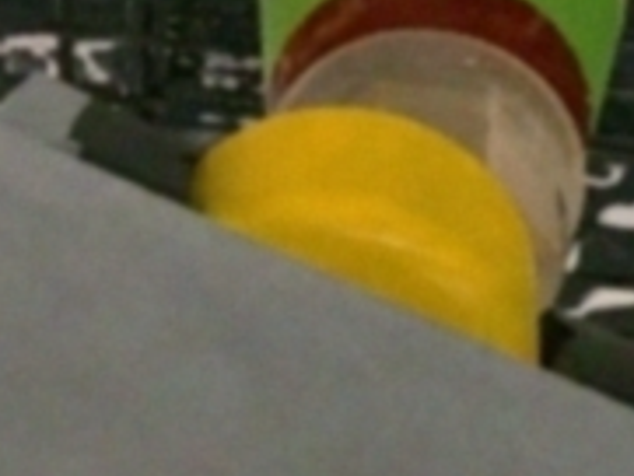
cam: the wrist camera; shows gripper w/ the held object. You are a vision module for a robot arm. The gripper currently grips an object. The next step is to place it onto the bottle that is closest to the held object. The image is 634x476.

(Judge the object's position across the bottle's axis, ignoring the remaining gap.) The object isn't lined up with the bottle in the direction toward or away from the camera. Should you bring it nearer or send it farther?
Farther
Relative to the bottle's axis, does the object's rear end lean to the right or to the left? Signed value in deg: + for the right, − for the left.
0
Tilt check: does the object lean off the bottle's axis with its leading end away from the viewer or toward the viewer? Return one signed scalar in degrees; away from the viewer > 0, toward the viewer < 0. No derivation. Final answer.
1
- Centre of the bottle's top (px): (410, 285)
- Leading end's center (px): (345, 276)
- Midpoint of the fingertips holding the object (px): (331, 304)
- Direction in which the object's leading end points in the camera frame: [0.10, -0.37, 0.93]
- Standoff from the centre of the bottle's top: 0.27 cm
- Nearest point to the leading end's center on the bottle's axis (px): (408, 303)
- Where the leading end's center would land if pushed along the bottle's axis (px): (348, 258)
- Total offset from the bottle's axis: 0.57 cm
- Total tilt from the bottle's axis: 1°
